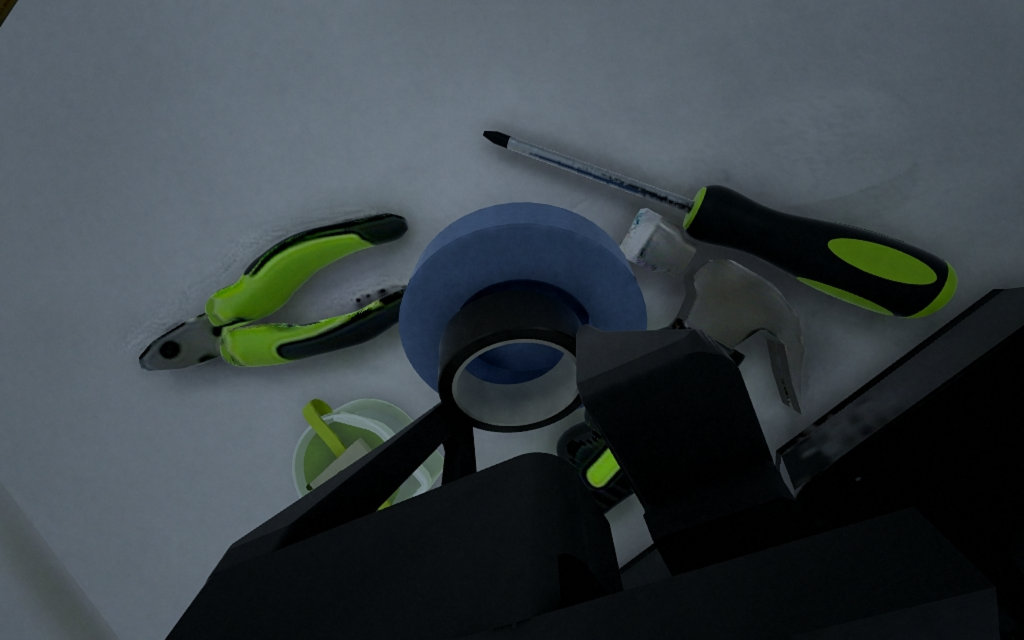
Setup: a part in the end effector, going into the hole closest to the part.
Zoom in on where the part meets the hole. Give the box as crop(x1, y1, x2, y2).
crop(380, 160, 650, 430)
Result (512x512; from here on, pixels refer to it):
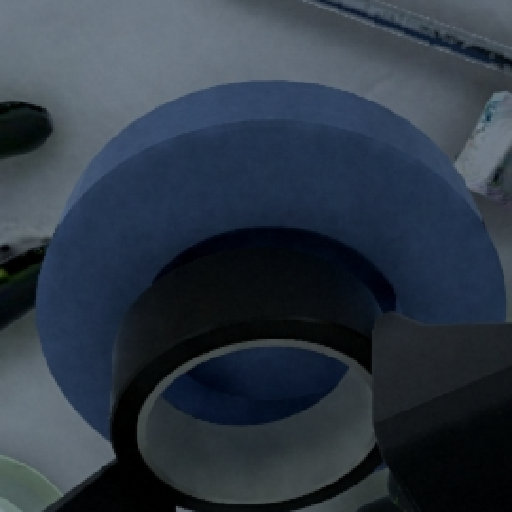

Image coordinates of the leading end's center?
(251, 356)

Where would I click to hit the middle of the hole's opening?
(269, 341)

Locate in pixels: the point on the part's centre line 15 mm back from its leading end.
(260, 417)

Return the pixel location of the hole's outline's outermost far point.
(268, 435)

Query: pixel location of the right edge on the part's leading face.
(385, 346)

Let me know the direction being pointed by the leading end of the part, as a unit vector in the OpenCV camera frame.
[-0.10, -0.65, 0.76]

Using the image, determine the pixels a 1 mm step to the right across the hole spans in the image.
5.2

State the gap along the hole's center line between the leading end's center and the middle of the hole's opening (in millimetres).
6 mm

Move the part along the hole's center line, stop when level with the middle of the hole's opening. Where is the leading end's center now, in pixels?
(251, 335)

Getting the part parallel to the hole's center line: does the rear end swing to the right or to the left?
Left

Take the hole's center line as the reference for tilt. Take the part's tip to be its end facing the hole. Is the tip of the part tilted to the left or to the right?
The tip is tilted to the left.

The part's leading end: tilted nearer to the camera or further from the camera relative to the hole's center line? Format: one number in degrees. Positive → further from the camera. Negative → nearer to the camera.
-4

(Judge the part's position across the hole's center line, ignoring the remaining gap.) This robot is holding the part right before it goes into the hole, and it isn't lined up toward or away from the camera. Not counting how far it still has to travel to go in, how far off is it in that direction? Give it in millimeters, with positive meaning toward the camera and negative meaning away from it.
+1 mm

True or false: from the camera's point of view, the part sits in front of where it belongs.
True

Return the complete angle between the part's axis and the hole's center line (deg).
8°
